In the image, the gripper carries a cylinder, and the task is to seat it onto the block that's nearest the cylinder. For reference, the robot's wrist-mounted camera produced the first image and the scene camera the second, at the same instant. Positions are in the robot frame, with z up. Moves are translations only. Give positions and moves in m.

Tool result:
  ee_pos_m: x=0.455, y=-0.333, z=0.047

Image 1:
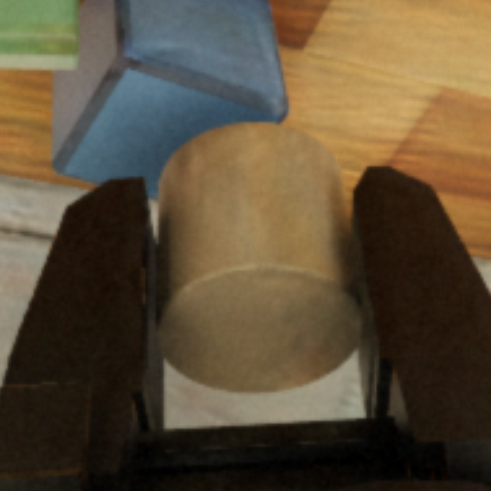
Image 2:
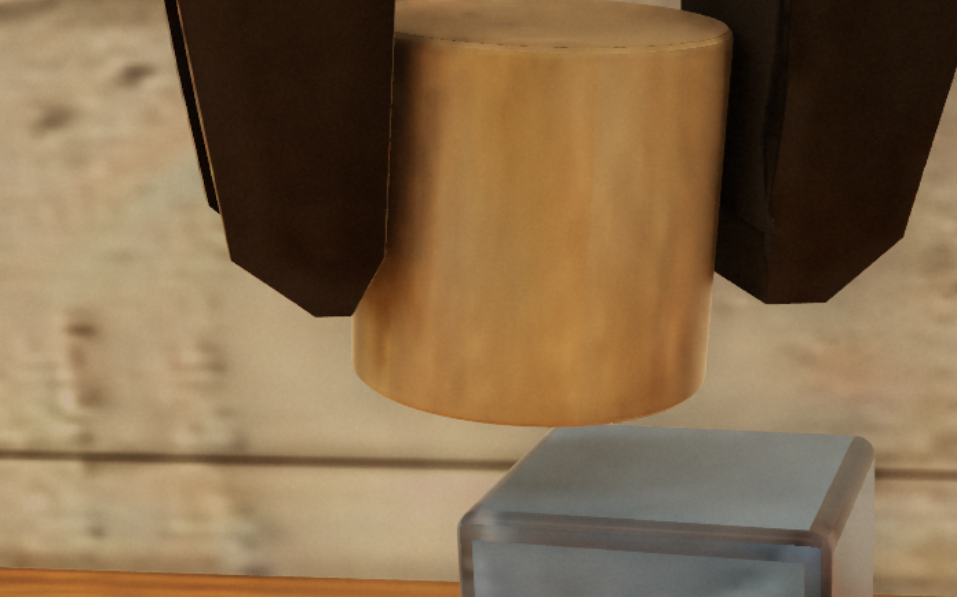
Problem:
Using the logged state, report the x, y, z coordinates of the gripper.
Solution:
x=0.455, y=-0.333, z=0.047
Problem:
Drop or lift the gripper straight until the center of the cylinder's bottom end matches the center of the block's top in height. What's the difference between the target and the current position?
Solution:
x=0.000, y=0.000, z=-0.010
